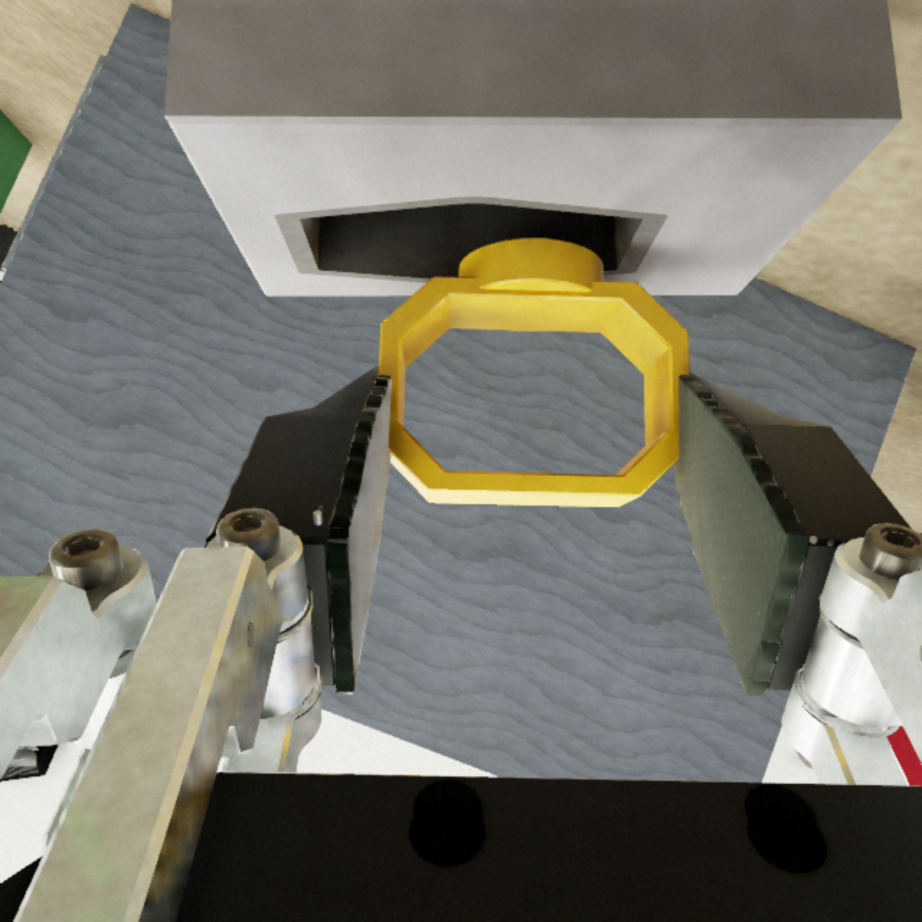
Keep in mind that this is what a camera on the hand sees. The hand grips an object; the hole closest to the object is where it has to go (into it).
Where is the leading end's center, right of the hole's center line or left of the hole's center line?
right

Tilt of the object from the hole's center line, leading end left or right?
right

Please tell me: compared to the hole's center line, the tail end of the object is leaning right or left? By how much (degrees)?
left, 2°

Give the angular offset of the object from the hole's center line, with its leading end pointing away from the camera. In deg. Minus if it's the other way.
-1

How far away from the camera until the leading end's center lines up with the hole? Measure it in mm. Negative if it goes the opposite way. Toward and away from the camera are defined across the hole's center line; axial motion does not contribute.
-6.1

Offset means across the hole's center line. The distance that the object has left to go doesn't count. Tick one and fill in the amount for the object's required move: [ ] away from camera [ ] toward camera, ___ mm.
Toward camera, 6.1 mm

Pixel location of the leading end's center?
(530, 268)

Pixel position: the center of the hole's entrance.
(470, 246)

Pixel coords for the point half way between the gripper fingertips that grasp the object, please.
(527, 382)

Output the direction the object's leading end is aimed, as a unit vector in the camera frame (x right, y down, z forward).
[0.02, -0.99, 0.16]

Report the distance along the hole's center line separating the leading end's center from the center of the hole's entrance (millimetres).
1.5 mm

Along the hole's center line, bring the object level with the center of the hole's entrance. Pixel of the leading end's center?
(530, 260)

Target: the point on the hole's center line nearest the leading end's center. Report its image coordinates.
(470, 254)
